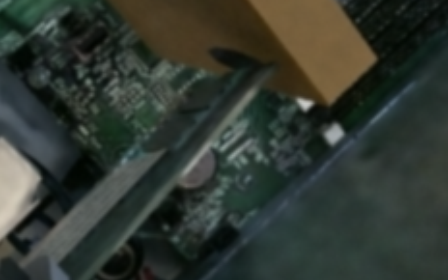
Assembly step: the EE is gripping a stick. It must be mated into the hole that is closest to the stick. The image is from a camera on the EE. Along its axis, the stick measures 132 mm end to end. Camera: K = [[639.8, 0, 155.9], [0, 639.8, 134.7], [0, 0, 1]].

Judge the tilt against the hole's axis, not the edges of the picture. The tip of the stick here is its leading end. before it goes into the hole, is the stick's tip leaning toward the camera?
no
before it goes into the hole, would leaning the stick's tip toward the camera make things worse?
no
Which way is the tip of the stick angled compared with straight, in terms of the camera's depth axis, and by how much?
Away from the camera, 20°
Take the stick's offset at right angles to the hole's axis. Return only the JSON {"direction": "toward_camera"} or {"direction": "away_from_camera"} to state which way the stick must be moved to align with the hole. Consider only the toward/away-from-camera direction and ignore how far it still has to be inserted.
{"direction": "away_from_camera"}
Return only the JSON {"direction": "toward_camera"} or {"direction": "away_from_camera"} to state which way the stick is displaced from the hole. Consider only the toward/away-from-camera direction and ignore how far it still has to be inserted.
{"direction": "toward_camera"}
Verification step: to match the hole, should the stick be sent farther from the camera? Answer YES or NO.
YES
